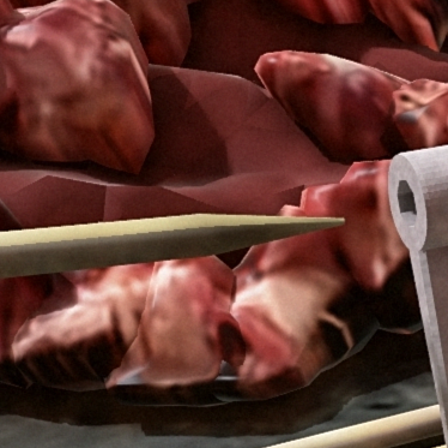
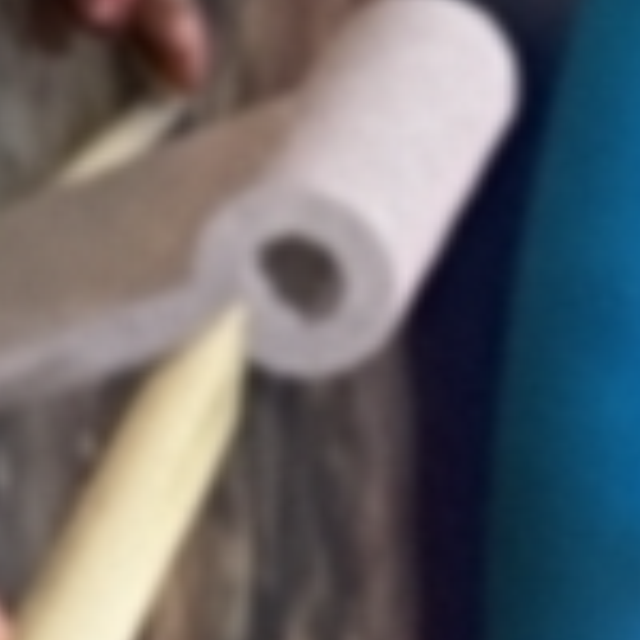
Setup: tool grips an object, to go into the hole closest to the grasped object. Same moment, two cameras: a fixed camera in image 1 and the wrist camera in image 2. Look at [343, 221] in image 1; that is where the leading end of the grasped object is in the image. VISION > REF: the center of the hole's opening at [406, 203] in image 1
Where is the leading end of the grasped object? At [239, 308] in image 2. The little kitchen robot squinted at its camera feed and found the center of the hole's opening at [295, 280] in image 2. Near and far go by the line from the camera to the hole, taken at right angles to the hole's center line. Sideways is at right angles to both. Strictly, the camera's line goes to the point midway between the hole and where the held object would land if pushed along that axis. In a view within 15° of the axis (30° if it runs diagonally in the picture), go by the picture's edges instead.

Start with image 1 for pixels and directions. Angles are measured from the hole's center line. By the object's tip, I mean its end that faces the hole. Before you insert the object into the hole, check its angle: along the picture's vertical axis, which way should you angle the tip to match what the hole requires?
Up
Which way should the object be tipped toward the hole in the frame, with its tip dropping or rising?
rising
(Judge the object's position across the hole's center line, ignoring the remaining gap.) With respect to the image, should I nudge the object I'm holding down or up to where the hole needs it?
up
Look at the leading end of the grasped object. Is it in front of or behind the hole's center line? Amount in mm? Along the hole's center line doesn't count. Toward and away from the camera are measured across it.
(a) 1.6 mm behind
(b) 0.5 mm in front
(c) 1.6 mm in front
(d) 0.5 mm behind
a
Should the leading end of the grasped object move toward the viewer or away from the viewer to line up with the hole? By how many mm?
1.6 mm toward
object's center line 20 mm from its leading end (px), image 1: [167, 238]
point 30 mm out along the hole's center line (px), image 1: [147, 251]
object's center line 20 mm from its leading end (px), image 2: [172, 439]
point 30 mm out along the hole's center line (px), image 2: [160, 497]
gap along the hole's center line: 7.5 mm
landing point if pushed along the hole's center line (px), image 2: [270, 260]
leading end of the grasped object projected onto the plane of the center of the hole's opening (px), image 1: [403, 210]
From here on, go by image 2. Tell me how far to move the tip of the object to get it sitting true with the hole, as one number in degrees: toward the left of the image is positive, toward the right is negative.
-2°
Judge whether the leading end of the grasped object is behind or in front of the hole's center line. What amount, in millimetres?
0.2 mm in front
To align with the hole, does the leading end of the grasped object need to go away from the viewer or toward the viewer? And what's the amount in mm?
0.2 mm away
